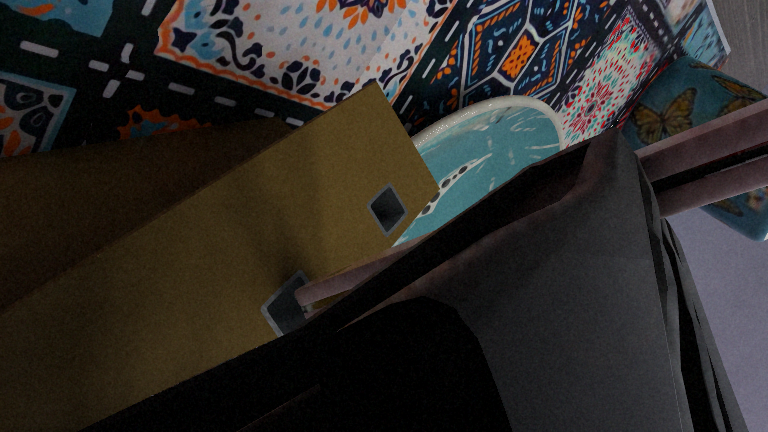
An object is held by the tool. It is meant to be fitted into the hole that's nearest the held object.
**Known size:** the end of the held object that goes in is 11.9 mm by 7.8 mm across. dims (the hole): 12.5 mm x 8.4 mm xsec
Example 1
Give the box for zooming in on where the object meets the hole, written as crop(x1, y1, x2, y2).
crop(210, 230, 360, 380)
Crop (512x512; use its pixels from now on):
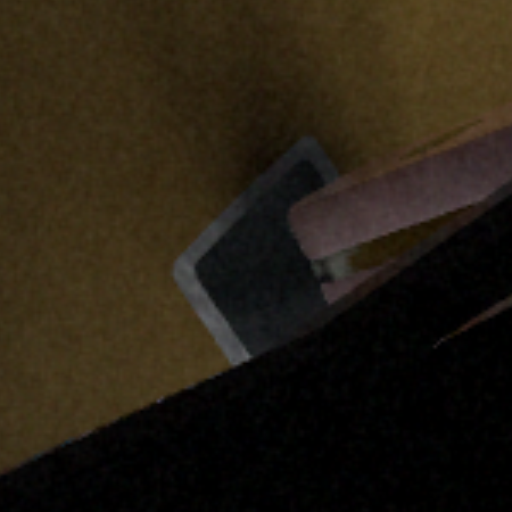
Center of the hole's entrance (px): [289, 266]
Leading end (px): [351, 244]
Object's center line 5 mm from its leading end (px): [402, 225]
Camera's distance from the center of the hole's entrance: 12.5 cm
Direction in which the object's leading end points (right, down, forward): [-0.68, 0.31, 0.67]
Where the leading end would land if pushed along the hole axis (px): [330, 252]

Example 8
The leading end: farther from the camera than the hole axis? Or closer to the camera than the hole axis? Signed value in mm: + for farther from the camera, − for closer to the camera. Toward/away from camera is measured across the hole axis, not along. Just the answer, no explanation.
4

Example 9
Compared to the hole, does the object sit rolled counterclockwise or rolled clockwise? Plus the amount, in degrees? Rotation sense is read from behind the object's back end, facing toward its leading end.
12° clockwise

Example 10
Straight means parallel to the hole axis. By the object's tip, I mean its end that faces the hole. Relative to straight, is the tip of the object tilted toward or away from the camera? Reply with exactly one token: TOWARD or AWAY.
AWAY

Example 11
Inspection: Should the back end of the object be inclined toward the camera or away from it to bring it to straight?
The back end should be inclined 8° away from the camera.
